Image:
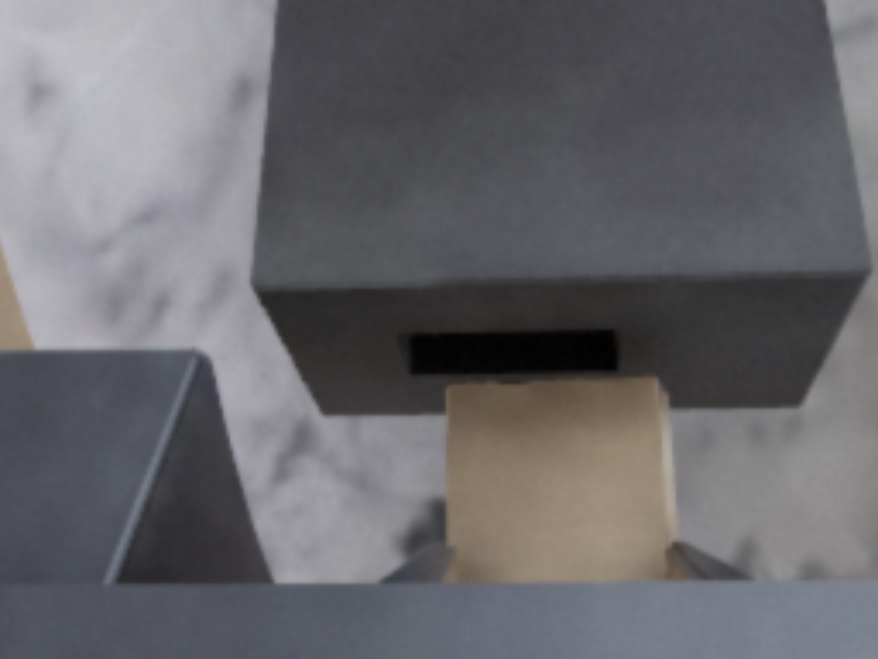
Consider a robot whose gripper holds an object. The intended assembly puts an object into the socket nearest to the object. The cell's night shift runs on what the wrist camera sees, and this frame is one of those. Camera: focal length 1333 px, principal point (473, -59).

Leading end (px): (560, 388)
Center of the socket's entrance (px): (511, 353)
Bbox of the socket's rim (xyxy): [395, 329, 622, 375]
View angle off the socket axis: 73°
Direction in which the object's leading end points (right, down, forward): [-0.01, -0.90, 0.44]
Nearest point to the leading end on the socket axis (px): (511, 388)
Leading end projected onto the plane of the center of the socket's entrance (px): (558, 353)
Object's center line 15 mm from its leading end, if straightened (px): (565, 522)
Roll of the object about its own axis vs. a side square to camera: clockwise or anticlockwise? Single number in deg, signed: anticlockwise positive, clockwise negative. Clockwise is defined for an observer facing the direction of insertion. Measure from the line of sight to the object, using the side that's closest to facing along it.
+9
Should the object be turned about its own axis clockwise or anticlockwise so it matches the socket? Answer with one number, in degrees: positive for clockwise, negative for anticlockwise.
+9
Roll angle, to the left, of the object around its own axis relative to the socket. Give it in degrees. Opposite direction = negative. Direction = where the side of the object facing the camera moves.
+9
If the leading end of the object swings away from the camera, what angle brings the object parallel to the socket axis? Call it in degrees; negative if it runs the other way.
+8
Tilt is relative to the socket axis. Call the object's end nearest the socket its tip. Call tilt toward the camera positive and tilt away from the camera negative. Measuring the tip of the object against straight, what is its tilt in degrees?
+8°
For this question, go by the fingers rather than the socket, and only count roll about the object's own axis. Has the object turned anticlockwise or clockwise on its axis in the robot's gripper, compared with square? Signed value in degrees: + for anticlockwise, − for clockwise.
+10
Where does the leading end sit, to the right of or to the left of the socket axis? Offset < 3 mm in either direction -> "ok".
Right
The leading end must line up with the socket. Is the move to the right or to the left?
Left
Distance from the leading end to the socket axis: 0.0058 m
